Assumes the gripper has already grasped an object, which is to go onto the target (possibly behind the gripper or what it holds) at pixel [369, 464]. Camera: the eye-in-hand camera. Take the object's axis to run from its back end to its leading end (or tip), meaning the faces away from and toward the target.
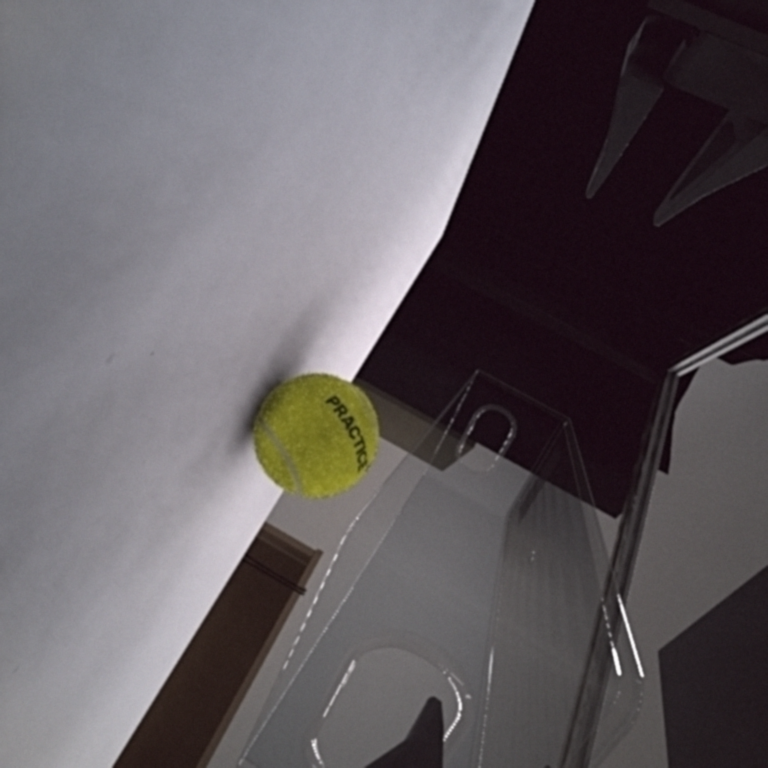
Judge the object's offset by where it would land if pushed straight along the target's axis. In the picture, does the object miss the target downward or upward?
It misses upward in the picture.

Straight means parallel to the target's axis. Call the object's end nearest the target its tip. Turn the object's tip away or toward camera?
toward

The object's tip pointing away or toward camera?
away
